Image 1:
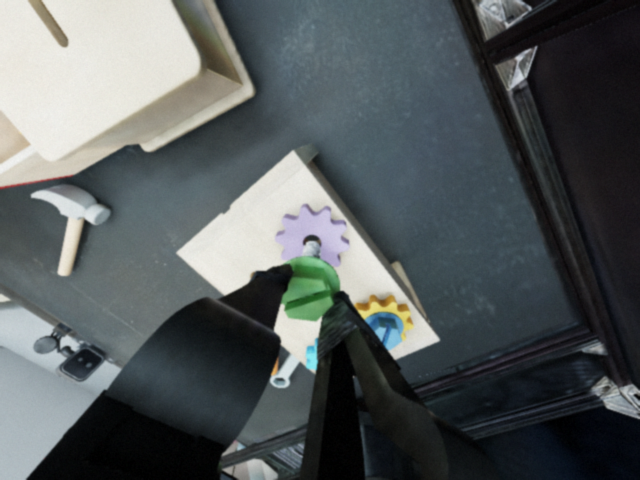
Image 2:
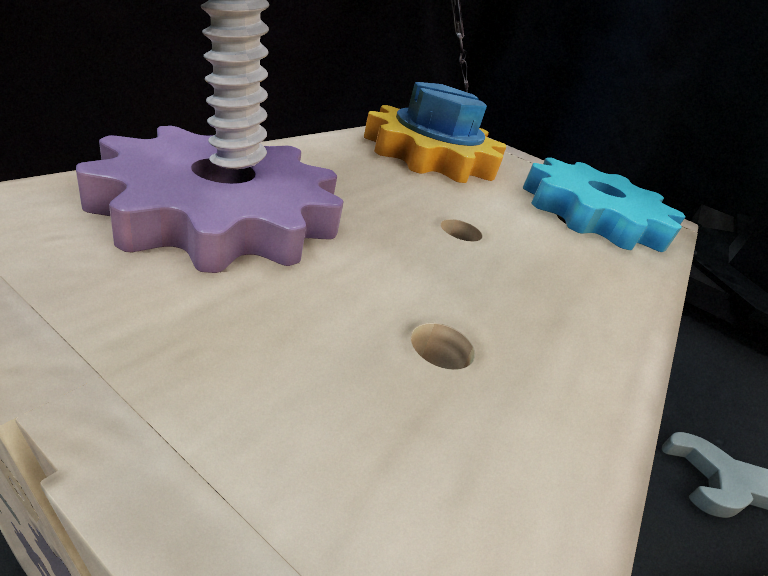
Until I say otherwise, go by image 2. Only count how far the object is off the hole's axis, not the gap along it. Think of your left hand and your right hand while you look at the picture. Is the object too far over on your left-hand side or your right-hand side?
It's too far over on the right-hand side.

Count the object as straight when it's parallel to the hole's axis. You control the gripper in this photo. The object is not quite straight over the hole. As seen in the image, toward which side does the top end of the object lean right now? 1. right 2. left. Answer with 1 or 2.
2

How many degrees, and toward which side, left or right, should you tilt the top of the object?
4 degrees, right

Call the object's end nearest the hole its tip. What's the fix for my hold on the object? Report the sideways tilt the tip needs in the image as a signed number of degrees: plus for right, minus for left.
-4°
